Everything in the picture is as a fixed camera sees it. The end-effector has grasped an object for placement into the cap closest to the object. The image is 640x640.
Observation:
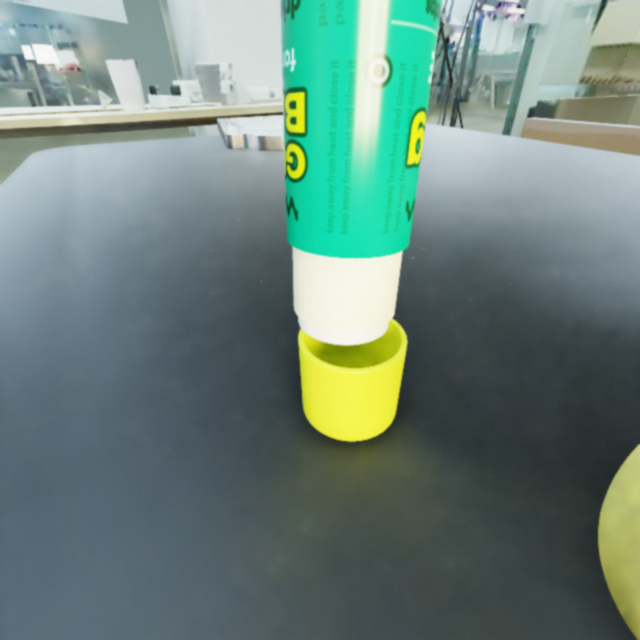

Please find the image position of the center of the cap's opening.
(352, 335)
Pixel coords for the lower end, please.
(343, 322)
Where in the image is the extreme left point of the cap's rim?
(303, 333)
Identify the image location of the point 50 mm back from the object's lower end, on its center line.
(354, 114)
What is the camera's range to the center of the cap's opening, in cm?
10.3 cm
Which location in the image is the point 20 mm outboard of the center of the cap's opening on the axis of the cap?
(355, 272)
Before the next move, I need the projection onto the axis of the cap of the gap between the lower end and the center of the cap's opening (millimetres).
4.5 mm
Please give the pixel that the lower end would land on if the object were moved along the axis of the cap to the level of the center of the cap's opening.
(342, 335)
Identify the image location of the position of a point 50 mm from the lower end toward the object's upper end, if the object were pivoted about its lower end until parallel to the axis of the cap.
(349, 115)
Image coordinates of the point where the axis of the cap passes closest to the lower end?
(353, 322)
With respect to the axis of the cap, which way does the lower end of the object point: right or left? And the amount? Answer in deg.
Left, 1°
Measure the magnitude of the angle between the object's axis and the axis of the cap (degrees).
6°
